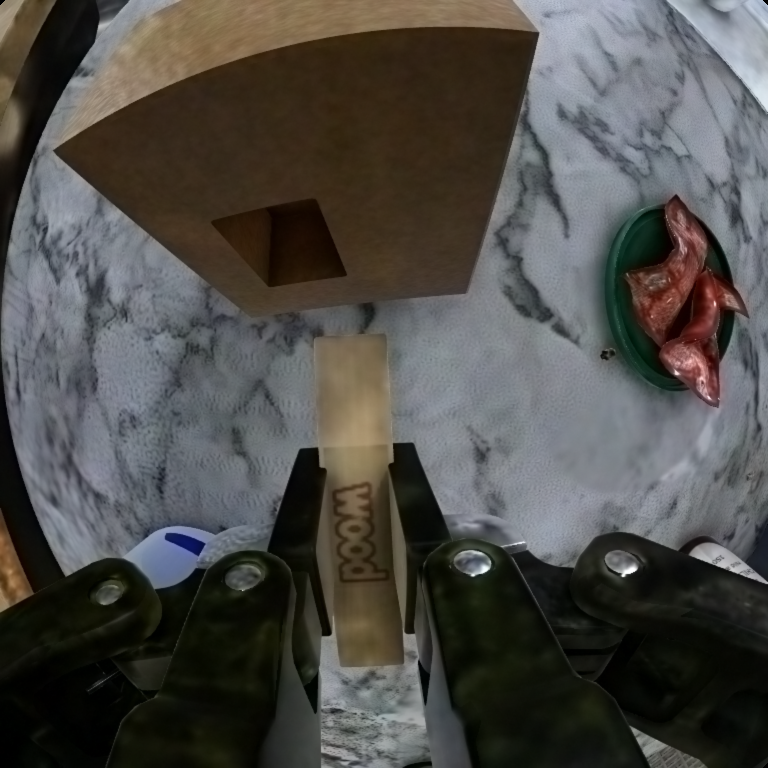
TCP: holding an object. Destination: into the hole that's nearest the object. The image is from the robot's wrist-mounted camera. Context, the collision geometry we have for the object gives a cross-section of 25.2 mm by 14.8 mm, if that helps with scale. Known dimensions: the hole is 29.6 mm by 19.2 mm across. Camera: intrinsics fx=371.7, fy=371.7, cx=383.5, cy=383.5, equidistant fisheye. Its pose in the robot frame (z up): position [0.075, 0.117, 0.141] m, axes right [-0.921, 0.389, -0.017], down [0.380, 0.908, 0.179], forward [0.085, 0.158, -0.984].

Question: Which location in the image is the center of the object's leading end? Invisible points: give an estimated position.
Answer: [352, 346]
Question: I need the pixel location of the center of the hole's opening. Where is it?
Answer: [287, 250]
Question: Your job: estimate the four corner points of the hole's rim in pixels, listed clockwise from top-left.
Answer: [209, 221], [315, 197], [347, 276], [269, 287]
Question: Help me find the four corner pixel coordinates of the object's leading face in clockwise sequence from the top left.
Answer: [313, 336], [386, 332], [382, 354], [327, 357]
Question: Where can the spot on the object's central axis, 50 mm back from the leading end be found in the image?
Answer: [365, 556]
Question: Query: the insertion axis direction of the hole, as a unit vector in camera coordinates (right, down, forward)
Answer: [-0.08, -0.98, 0.17]
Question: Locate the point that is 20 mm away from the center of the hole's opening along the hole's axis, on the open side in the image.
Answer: [286, 347]
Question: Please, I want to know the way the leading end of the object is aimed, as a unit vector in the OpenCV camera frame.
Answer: [-0.06, -0.99, 0.09]
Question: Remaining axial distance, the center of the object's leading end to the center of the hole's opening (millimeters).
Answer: 15.0 mm
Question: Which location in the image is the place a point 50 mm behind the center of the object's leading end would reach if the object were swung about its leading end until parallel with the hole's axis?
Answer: [368, 561]
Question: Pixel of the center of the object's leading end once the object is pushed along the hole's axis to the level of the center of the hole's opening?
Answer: [349, 288]
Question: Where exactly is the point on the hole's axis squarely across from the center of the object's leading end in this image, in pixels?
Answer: [285, 321]
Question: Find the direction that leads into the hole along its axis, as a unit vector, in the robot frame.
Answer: [-0.29, -0.89, -0.34]
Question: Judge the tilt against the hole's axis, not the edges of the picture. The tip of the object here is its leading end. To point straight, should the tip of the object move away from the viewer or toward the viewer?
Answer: away
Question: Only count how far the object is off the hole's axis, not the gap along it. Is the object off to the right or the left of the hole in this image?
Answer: The right
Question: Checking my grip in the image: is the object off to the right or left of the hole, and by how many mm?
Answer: Right, 13.6 mm
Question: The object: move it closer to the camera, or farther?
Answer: Closer
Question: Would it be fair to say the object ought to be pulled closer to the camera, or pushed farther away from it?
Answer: pulled
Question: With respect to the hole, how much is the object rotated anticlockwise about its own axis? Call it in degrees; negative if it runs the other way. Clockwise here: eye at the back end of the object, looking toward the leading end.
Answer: -7
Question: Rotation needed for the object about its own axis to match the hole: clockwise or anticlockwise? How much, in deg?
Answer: Anticlockwise, 7°
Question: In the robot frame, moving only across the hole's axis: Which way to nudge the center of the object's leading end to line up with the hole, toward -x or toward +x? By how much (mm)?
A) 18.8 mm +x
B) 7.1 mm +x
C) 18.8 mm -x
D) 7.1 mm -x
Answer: B
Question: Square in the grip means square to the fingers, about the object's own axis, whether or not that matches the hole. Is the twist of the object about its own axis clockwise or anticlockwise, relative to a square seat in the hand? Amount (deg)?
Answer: Anticlockwise, 2°
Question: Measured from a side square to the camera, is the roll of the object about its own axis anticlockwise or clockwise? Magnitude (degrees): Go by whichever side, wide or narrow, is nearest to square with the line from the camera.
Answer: Anticlockwise, 2°
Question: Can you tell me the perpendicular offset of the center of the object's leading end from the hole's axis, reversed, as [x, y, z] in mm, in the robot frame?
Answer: [7.1, -9.9, 19.8]
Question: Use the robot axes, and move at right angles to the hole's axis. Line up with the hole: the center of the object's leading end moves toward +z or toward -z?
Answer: +z
